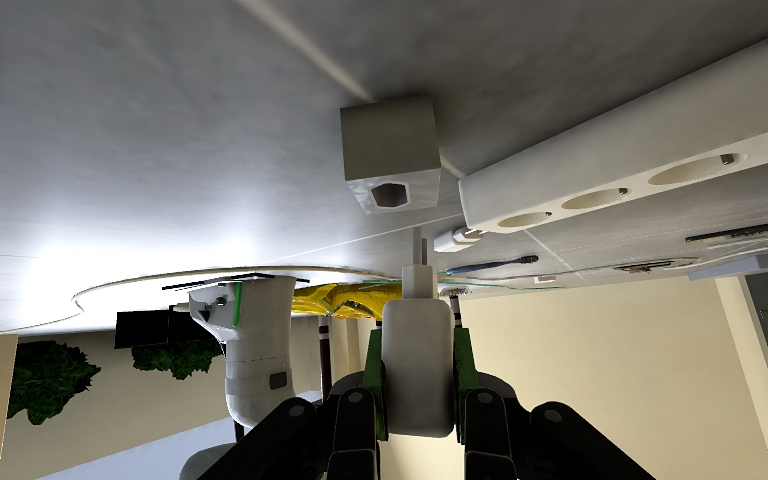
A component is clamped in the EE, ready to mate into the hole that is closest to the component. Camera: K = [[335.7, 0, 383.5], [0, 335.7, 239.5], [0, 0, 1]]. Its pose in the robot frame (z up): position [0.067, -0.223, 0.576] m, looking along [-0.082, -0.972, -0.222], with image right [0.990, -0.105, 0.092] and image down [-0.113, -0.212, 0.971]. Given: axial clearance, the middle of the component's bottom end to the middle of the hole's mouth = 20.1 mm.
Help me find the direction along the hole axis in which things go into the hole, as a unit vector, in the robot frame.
[0.00, 0.00, -1.00]
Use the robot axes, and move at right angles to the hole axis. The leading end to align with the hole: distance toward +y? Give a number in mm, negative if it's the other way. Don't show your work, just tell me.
0.2
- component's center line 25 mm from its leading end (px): [420, 287]
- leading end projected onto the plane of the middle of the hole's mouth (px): [415, 193]
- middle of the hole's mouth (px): [390, 196]
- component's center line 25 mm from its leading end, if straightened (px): [426, 287]
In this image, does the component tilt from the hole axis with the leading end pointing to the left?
no
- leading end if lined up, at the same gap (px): [394, 236]
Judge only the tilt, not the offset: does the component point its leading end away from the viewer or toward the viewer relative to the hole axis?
away
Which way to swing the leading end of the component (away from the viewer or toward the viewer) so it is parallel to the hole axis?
toward
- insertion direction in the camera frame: [-0.09, -0.97, 0.22]
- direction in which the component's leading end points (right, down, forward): [0.02, -0.96, 0.28]
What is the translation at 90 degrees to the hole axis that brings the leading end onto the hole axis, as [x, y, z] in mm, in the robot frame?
[-12.1, 0.2, 0.0]
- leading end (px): [420, 234]
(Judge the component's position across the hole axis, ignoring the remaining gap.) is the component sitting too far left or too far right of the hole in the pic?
too far right
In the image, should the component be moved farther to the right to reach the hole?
No
